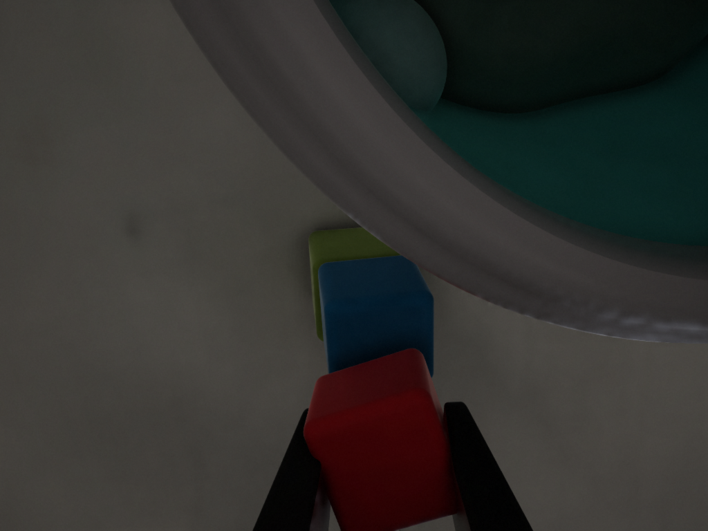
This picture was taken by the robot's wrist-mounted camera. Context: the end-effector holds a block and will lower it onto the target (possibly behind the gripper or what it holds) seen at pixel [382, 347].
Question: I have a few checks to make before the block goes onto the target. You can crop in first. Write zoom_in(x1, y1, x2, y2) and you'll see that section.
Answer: zoom_in(170, 220, 480, 530)
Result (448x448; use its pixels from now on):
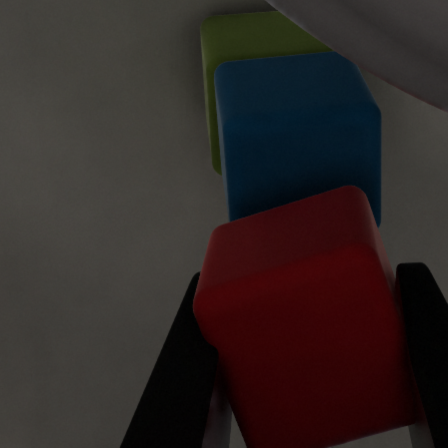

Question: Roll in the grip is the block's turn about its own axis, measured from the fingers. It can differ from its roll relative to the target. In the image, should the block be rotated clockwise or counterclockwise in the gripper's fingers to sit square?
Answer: clockwise

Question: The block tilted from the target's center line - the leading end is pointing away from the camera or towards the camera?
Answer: away

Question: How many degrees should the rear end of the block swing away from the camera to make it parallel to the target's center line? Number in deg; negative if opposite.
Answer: 14

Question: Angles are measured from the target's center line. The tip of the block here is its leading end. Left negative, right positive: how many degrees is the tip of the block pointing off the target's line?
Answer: 6°

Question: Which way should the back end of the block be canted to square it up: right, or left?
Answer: It should be canted right.

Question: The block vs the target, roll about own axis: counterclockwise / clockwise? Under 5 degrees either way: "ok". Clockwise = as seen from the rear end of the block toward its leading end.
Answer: counterclockwise

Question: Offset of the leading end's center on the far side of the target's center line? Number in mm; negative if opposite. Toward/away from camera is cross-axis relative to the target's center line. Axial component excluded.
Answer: 7.3

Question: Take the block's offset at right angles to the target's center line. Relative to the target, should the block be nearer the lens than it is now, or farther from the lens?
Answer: Nearer
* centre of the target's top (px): (307, 184)
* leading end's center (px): (310, 276)
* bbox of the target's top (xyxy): [226, 112, 382, 253]
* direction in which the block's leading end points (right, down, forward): [0.04, -0.21, 0.98]
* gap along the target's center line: 14.0 mm
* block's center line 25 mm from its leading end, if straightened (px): (341, 394)
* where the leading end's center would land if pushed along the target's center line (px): (296, 225)
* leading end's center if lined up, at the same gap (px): (321, 233)
